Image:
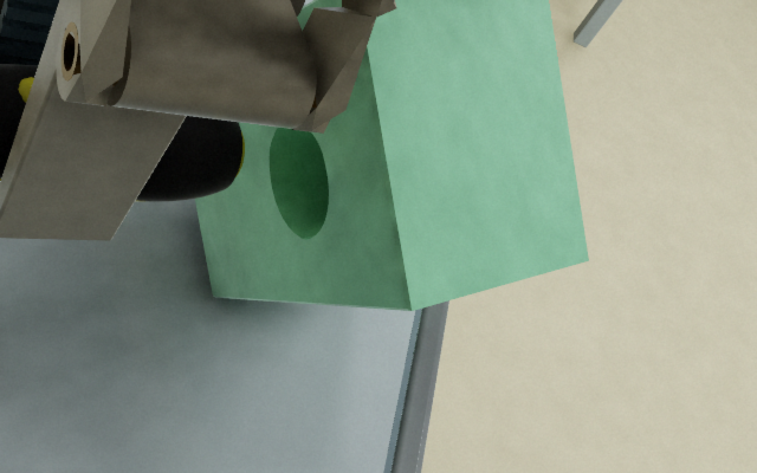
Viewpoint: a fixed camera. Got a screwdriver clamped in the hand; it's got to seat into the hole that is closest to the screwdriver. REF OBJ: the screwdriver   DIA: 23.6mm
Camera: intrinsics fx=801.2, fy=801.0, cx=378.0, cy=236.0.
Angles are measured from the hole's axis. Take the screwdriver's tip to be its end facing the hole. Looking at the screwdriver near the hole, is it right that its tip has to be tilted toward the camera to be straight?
Yes
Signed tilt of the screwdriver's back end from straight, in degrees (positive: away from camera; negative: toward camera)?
-6°
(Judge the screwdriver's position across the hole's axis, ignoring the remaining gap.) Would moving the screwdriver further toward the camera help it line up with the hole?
No
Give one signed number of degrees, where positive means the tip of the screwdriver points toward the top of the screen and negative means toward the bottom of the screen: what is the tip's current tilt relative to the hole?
-13
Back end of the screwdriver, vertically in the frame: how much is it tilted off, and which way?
13°, up
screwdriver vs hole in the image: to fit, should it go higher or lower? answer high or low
low
